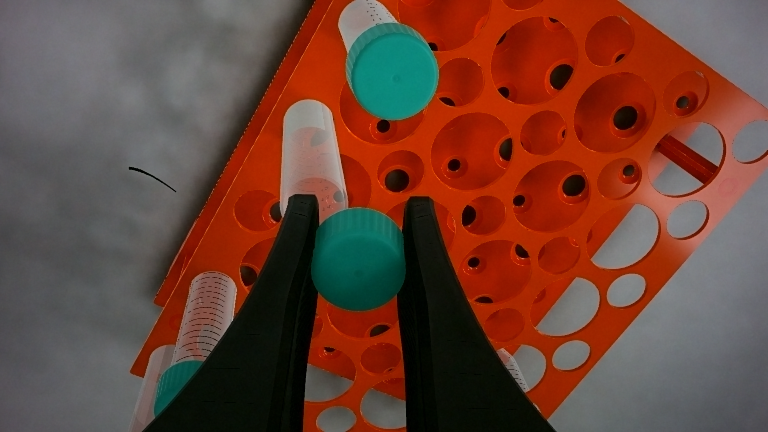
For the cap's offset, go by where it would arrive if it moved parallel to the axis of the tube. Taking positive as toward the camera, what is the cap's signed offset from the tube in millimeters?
-3.6 mm

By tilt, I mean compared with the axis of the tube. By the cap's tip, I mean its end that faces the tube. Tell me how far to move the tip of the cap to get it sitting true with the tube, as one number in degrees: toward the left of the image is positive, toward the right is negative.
6°

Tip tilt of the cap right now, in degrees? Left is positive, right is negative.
-6°

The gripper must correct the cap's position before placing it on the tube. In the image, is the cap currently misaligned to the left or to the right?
To the right

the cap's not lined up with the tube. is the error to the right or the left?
to the right
